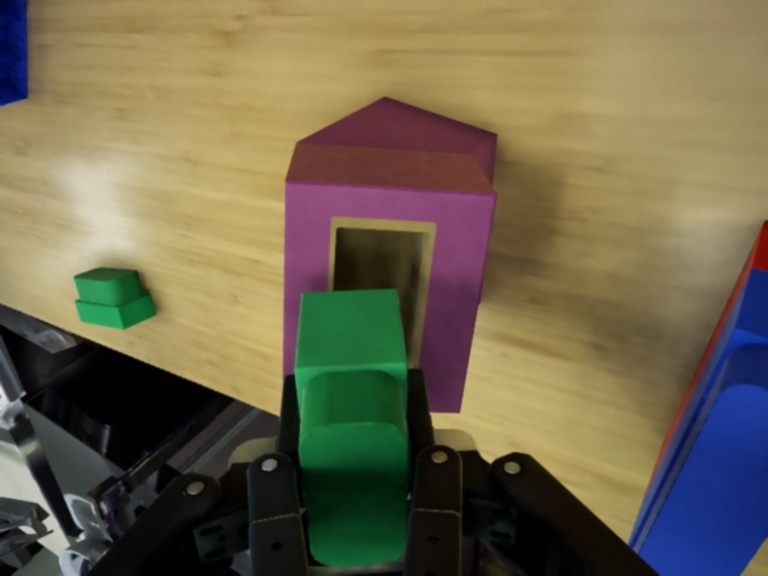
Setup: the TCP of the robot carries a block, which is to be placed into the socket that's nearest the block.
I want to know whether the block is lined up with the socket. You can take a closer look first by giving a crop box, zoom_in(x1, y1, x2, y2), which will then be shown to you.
zoom_in(170, 60, 600, 490)
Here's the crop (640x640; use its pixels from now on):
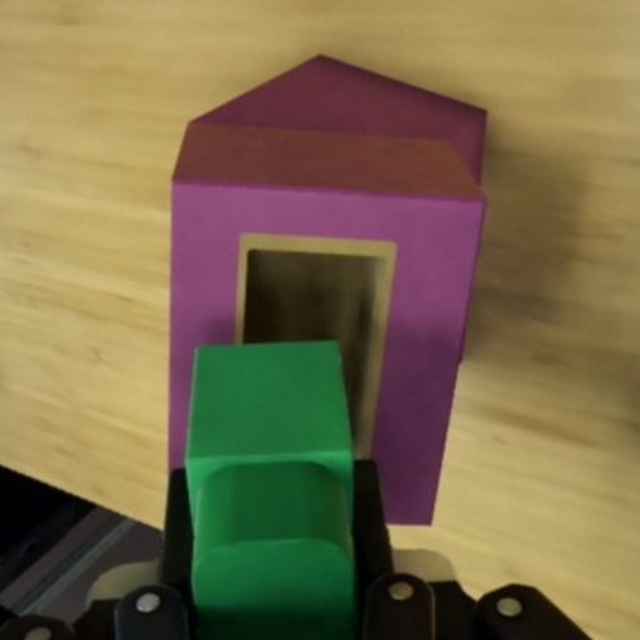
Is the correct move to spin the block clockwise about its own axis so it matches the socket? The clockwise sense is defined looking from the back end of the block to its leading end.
Yes
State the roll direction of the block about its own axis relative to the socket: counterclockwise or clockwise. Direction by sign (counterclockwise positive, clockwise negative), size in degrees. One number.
5.7
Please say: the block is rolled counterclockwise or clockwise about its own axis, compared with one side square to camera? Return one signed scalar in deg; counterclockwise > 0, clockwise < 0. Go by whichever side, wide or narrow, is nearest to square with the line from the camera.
1.0
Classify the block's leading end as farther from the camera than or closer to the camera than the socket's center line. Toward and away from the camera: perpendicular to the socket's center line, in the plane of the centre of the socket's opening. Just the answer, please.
Farther
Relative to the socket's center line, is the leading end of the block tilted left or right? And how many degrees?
Left, 0.1°
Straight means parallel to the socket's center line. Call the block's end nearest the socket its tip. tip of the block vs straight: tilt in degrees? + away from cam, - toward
-6.4°
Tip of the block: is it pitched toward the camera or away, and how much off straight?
Toward, 6.4°
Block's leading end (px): (272, 453)
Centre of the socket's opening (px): (307, 374)
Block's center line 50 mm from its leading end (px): (276, 623)
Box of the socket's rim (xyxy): [235, 248, 387, 484]
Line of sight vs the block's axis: 40.2°
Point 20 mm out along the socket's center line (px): (310, 417)
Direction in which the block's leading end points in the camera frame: [-0.06, -0.55, 0.83]
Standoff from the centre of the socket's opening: 15 mm
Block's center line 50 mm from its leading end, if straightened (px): (274, 602)
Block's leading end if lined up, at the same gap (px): (309, 405)
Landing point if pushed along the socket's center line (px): (272, 421)
